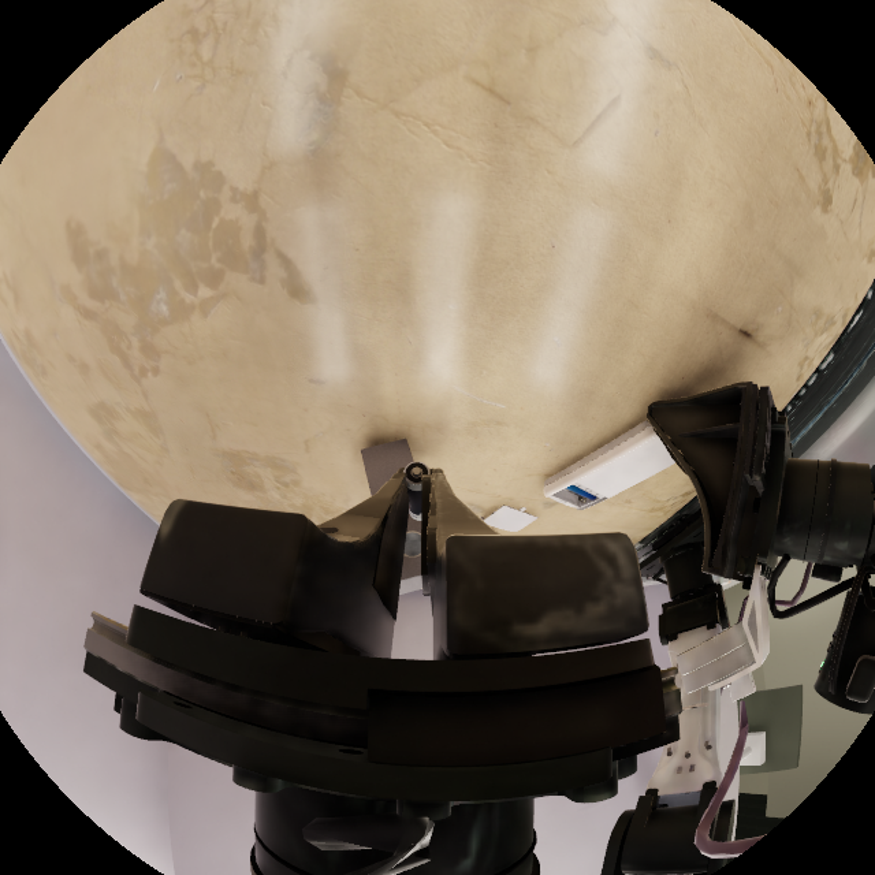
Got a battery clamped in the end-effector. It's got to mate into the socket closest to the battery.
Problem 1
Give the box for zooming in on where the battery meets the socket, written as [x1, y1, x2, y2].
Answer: [350, 430, 490, 570]
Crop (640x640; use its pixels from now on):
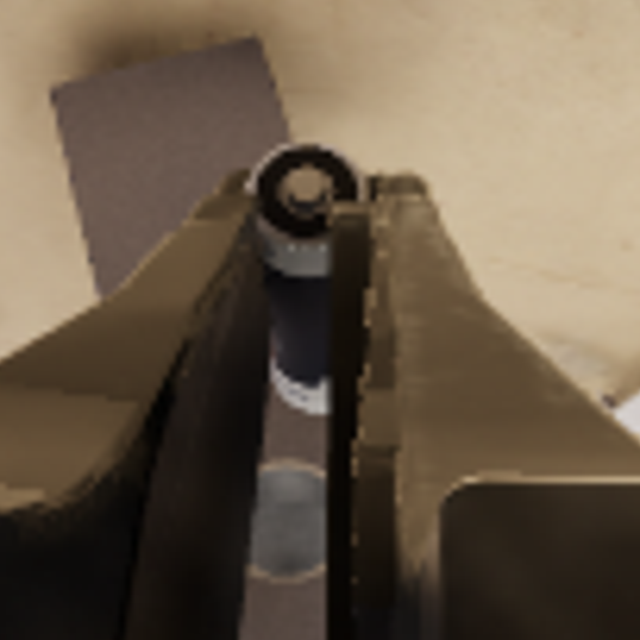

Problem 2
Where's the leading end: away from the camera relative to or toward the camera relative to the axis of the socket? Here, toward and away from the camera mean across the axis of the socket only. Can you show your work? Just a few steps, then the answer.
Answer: Leading end at (321, 370), socket at (286, 520)
Gap along the axis ≈ 32.4 mm
Pushed straight in, it lands at (331, 483)
Its miss has a component of 31.3 px away from the camera
Scale that way ≈ 7.39 px/mm
Offset = 31.3 / 7.39 = 4.2 mm
Final answer: Away

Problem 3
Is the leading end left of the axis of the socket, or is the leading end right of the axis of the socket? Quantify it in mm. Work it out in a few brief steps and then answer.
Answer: Leading end at (321, 370), socket at (286, 520)
Gap along the axis ≈ 32.4 mm
Pushed straight in, it lands at (331, 483)
Its miss has a component of 49.6 px right
Scale that way ≈ 8.05 px/mm
Offset = 49.6 / 8.05 = 6.2 mm
Final answer: 6.2 mm right

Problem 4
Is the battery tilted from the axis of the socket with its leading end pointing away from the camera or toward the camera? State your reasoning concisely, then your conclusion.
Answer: If it were straight, the battery would be seen about 26° from end-on
It's seen about 21° from end-on
Its tail end leans 26 - 21 = 5° toward the camera, so its leading end points away from the camera
Final answer: Away
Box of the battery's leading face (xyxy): [273, 326, 370, 416]
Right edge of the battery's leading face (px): (369, 364)
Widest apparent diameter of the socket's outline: 118 px
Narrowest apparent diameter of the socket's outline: 108 px
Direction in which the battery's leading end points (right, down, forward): [-0.01, 0.54, 0.84]
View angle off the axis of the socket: 21°
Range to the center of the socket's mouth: 20.5 cm
